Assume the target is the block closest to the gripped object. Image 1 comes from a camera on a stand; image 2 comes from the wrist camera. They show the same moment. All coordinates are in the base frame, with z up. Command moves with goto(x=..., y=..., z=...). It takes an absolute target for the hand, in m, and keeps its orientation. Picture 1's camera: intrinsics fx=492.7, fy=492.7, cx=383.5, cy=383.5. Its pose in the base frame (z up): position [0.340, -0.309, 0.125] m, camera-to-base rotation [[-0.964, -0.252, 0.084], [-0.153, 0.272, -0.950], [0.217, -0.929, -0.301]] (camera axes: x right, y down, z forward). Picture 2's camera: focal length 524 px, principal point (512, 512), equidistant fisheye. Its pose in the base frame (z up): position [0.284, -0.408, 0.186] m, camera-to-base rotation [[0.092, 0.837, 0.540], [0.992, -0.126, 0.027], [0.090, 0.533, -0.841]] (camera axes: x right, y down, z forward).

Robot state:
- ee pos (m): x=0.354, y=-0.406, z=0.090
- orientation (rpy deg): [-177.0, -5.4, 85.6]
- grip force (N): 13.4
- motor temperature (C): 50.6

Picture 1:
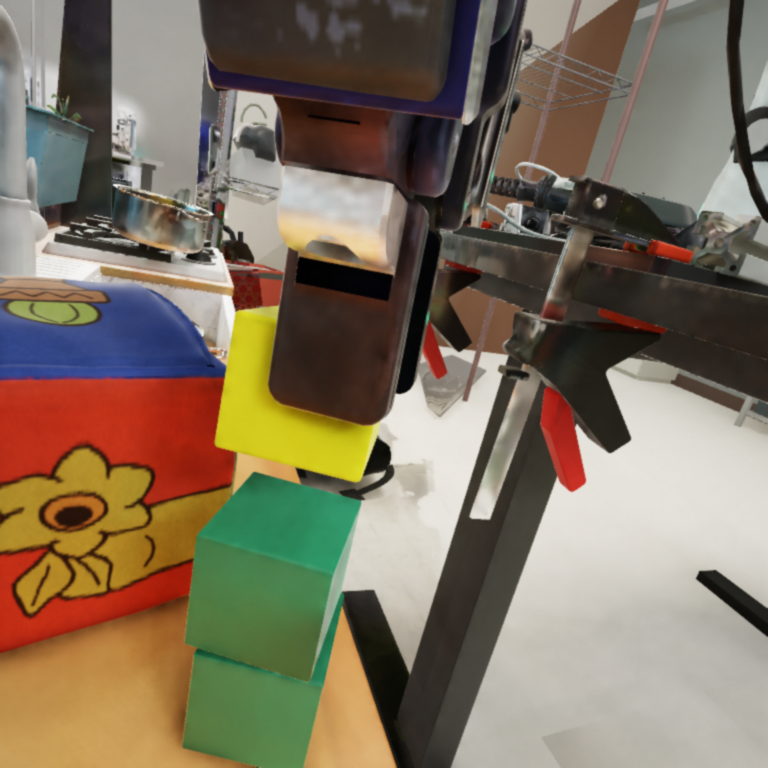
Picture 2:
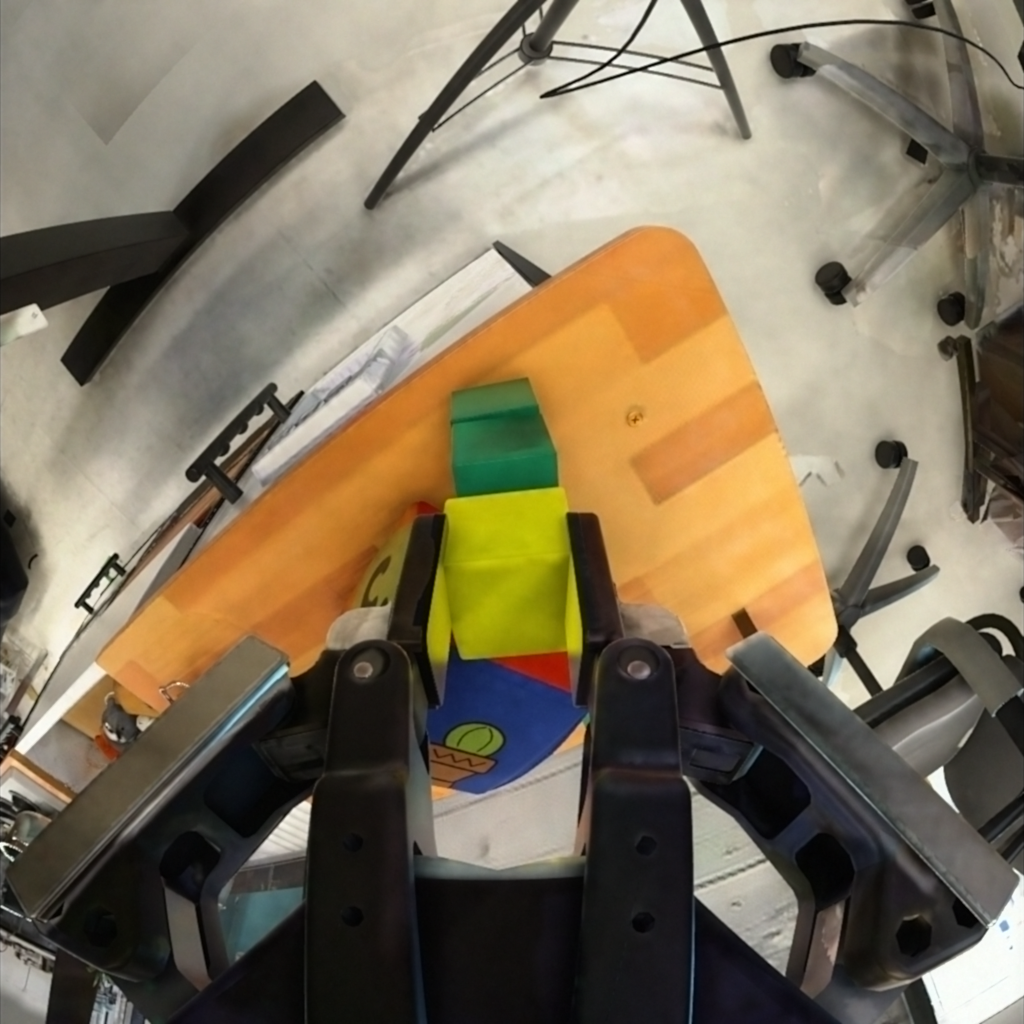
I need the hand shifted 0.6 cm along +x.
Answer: goto(x=0.360, y=-0.406, z=0.090)
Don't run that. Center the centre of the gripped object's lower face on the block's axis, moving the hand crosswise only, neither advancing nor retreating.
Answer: goto(x=0.354, y=-0.405, z=0.090)
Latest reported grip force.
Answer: 13.4 N
